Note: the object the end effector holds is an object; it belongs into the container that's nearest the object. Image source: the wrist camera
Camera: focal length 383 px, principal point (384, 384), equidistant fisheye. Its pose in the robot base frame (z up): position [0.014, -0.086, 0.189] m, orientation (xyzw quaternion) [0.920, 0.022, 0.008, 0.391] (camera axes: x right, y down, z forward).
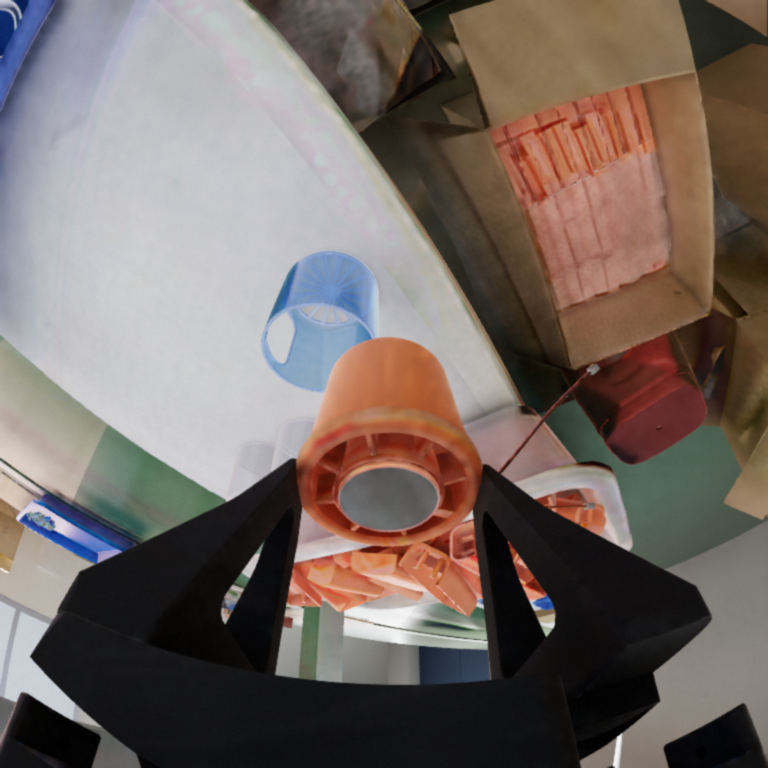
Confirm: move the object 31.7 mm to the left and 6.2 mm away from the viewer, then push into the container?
No. Tilt the object's tail end 14 degrees away from the viewer, pivoting on its leading end. Then make that move, and guide it straight in.
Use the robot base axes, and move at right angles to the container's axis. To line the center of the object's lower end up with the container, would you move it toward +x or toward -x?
-x
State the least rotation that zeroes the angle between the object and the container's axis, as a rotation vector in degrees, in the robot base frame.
[14, 1, 0]
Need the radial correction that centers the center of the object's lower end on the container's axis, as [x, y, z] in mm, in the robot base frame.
[-32.1, -3.6, 0.0]
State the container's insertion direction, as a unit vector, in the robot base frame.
[0.00, 0.00, -1.00]
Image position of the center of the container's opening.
(319, 352)
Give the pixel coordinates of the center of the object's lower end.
(388, 391)
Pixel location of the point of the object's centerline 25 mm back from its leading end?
(388, 429)
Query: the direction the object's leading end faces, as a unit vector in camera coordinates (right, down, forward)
[0.00, -0.53, 0.85]
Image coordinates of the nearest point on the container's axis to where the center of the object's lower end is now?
(311, 394)
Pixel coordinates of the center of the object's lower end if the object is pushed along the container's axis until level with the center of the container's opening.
(387, 348)
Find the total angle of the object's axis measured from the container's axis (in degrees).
14
